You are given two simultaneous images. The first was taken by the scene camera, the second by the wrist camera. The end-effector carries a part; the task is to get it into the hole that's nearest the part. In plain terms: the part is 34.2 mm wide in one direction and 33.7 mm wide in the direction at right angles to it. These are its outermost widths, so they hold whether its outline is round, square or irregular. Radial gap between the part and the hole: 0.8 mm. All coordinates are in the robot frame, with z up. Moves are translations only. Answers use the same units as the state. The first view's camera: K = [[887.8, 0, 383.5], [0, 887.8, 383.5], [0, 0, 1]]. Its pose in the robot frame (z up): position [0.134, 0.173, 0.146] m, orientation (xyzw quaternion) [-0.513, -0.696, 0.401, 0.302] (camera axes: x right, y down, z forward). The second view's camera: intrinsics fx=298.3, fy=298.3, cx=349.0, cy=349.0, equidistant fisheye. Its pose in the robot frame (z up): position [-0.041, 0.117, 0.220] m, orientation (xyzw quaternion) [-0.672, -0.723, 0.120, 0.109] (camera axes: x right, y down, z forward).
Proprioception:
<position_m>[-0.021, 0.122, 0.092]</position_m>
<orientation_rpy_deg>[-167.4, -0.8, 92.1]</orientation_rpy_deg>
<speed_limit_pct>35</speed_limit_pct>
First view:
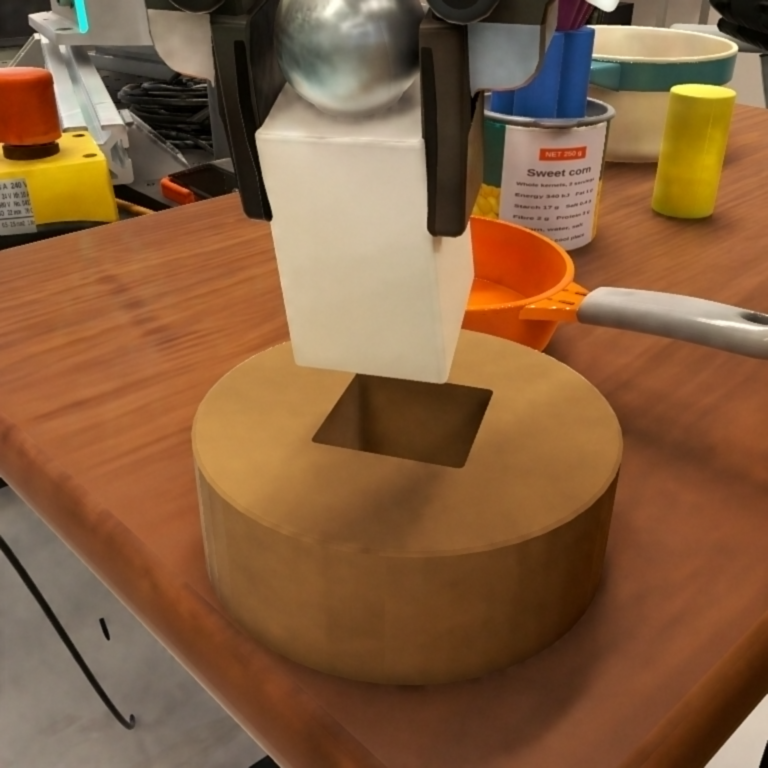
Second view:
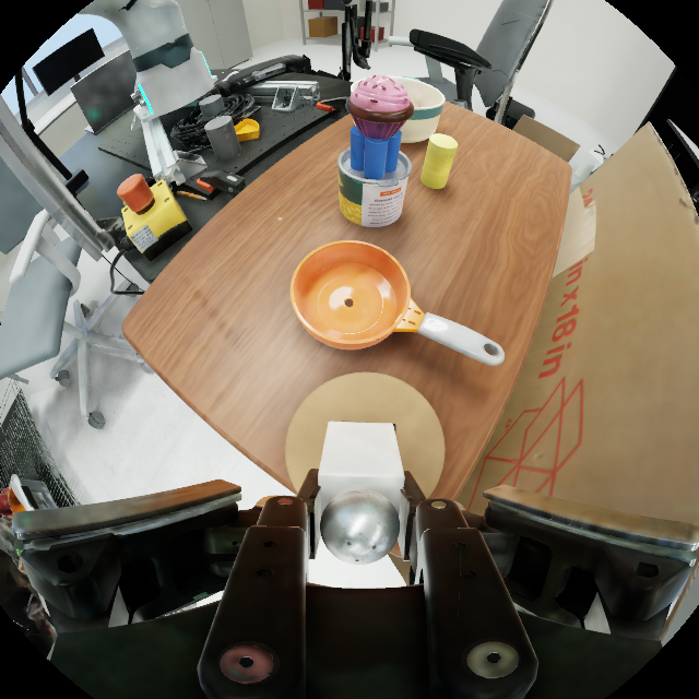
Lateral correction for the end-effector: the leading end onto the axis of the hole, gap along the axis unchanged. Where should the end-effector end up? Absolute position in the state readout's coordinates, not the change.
[-0.022, 0.127, 0.092]

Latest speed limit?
35%

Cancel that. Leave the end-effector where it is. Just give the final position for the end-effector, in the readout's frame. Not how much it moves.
[-0.021, 0.122, 0.092]
